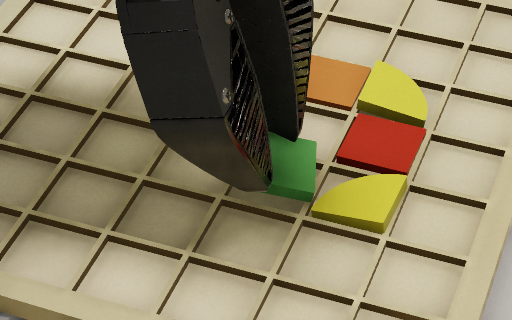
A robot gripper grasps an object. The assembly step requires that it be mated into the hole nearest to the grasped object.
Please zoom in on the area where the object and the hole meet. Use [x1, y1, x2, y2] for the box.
[170, 110, 340, 280]
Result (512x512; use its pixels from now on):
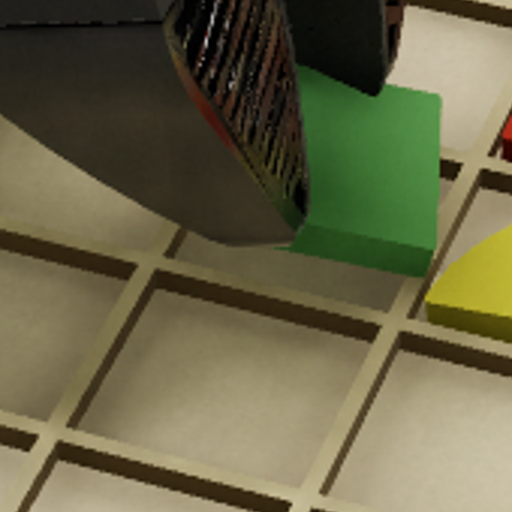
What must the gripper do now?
Tilt the object's top 13° left and 3° away from the camera, pivoting on its leading end. Roll it 17° clockwise, as seen from its top. Then guide it straight in.
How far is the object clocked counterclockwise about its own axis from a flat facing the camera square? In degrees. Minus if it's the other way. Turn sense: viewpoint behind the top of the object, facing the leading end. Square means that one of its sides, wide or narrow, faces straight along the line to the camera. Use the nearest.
10
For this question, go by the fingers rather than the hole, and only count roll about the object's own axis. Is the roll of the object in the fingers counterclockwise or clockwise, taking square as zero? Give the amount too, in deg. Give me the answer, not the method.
counterclockwise, 18°
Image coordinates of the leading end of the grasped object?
[319, 177]
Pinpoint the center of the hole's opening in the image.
[315, 209]
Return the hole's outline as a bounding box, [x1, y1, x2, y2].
[160, 110, 466, 314]
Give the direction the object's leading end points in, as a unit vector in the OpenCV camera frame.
[-0.23, 0.70, 0.67]
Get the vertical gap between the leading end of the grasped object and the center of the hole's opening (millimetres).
5.4 mm
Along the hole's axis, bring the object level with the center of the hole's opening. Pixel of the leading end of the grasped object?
[318, 212]
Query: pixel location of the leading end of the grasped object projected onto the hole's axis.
[315, 174]
